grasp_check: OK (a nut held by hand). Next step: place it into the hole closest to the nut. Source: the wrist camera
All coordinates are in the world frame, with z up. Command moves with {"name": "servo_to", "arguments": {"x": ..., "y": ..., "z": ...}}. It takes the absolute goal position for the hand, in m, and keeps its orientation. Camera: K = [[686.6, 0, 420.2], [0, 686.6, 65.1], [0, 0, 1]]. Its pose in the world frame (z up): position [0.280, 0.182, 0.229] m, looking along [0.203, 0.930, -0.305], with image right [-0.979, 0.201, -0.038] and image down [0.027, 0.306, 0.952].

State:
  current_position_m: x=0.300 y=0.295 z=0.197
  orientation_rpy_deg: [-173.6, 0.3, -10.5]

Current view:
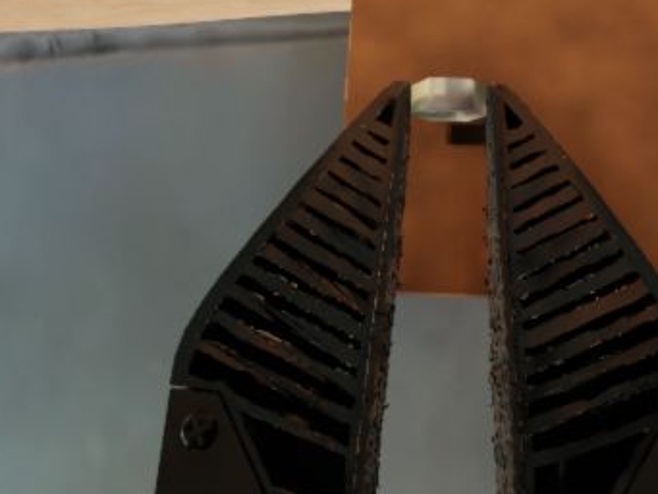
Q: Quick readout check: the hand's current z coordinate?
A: 0.197
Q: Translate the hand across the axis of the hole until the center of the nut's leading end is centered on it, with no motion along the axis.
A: {"name": "servo_to", "arguments": {"x": 0.299, "y": 0.295, "z": 0.194}}
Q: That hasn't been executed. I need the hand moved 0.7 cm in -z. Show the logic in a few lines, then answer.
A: Now at x=0.300 y=0.295 z=0.197
Move by x=0.000 y=0.000 z=-0.007
x: 0.300 + 0.000 = 0.300
y: 0.295 + 0.000 = 0.295
z: 0.197 - 0.007 = 0.190
Answer: {"name": "servo_to", "arguments": {"x": 0.300, "y": 0.295, "z": 0.190}}
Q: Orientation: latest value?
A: [-173.6, 0.3, -10.5]
